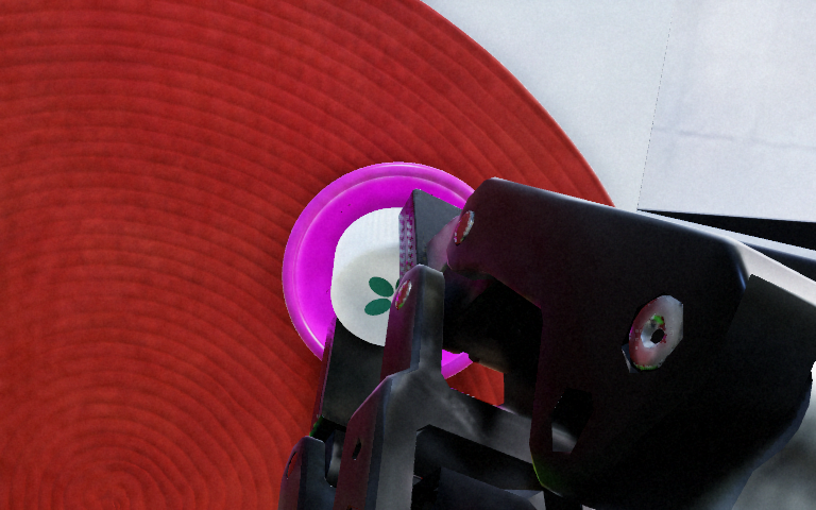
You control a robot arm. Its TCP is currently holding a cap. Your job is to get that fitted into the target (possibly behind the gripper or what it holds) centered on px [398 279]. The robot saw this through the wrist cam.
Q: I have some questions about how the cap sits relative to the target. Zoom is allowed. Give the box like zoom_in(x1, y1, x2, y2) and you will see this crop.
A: zoom_in(200, 70, 640, 510)
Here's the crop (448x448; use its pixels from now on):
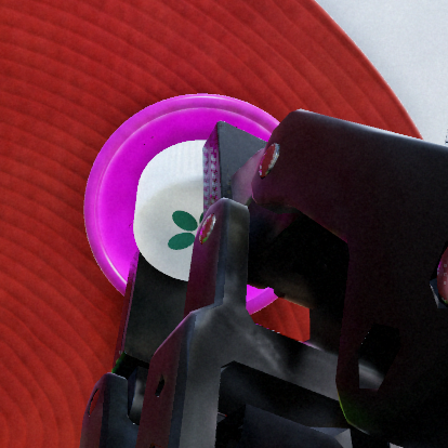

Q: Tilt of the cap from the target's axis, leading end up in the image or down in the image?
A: up

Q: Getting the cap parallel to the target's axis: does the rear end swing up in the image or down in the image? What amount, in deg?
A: up, 24°

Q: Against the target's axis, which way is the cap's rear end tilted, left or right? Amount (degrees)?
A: right, 1°

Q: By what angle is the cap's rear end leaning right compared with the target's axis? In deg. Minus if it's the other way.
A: 1

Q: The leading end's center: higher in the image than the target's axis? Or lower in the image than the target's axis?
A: higher

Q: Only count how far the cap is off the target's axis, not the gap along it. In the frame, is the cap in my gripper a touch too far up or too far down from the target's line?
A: up

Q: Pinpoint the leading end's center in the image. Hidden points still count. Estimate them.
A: (200, 193)

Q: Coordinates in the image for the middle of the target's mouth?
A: (202, 213)

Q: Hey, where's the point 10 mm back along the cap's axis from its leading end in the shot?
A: (200, 217)

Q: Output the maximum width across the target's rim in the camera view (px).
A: 214 px

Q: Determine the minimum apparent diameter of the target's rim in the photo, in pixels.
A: 207 px

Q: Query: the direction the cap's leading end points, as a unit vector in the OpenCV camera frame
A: [-0.02, -0.54, 0.84]

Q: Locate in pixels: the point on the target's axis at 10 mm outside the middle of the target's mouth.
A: (201, 220)

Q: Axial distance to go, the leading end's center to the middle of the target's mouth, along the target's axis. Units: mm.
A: Hard to tell when looking along the axis: about 0 to 18 mm. A side view would settle it.

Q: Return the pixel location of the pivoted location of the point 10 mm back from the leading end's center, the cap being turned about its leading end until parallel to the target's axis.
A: (199, 199)

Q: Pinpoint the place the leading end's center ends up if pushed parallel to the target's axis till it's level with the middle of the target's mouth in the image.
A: (200, 188)

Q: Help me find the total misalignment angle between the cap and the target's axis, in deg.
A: 24°
